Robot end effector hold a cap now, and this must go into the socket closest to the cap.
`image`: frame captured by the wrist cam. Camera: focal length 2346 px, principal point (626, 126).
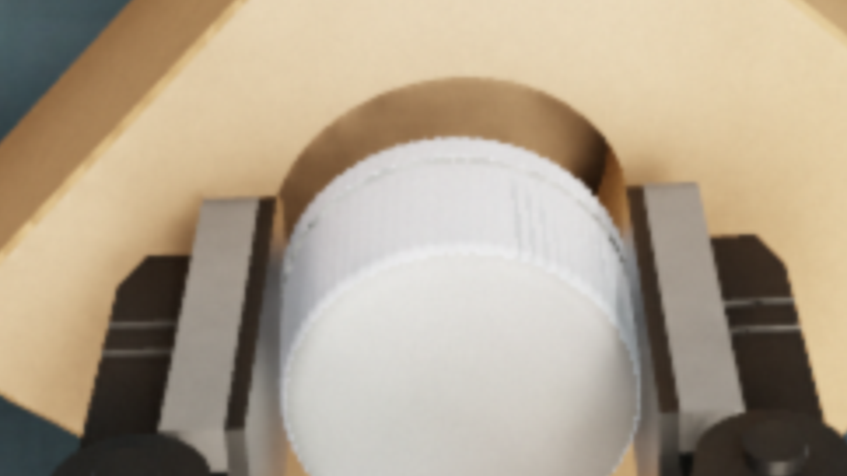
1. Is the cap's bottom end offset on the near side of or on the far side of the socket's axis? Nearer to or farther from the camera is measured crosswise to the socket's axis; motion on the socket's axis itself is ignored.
Far side
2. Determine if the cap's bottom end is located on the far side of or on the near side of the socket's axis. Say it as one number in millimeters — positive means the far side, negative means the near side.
2.2
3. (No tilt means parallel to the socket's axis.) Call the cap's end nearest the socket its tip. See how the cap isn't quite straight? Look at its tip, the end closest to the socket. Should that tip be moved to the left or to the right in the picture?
Left
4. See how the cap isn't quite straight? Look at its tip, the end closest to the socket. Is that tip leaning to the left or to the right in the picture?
Right
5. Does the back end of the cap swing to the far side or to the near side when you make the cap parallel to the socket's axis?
Far side
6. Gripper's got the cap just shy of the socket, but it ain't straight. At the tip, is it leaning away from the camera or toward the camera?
Away
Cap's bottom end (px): (456, 289)
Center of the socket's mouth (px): (451, 228)
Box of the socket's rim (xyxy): [271, 77, 628, 368]
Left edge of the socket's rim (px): (273, 268)
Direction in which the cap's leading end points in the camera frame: [-0.06, -0.47, 0.88]
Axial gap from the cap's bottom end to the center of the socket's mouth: 6.3 mm
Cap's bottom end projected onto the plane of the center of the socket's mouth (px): (447, 248)
